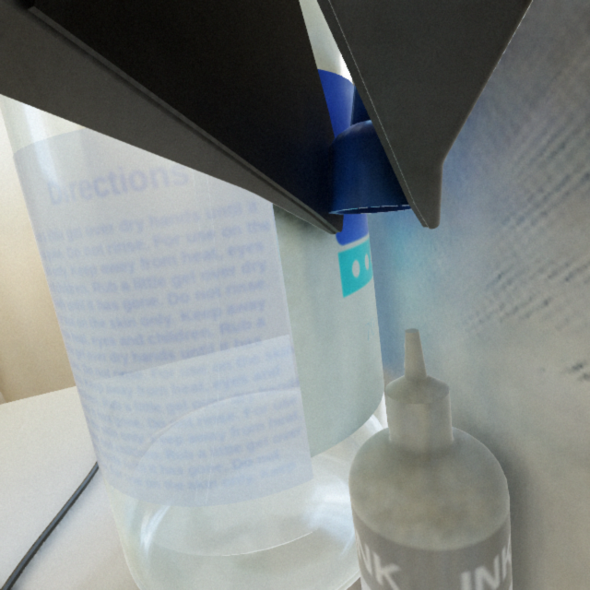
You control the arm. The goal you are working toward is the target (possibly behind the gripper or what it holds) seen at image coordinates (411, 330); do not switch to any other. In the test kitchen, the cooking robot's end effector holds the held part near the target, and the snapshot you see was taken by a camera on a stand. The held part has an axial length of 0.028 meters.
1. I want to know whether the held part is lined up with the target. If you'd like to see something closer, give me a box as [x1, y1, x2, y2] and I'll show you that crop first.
[220, 90, 570, 440]
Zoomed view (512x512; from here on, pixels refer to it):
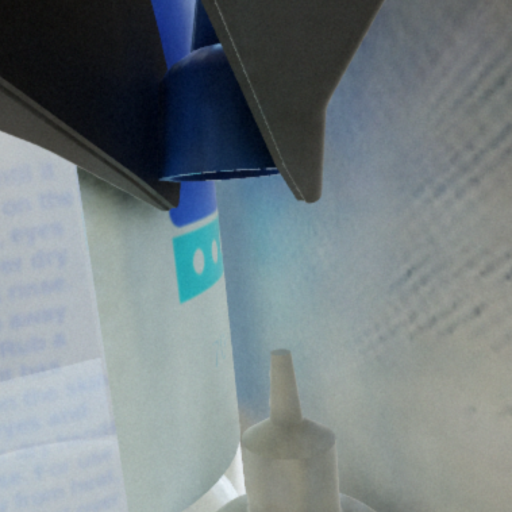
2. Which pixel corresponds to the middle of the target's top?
x=280, y=352
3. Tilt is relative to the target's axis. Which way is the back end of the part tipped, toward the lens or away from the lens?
Away from the lens
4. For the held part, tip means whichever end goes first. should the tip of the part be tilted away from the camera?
yes
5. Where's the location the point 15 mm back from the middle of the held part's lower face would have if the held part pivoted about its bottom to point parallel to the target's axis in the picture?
x=217, y=65
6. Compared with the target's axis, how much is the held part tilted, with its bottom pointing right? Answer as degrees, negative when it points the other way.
-3
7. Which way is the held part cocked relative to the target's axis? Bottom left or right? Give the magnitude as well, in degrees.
left, 3°
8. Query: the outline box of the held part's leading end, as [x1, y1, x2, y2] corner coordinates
[158, 168, 300, 181]
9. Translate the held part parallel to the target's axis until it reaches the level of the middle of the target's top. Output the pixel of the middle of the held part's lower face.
x=245, y=352
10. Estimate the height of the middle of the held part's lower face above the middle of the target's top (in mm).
26.7 mm
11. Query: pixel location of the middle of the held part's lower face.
x=227, y=175
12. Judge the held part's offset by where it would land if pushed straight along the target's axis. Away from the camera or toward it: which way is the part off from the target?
away
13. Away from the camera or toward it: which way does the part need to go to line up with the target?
toward
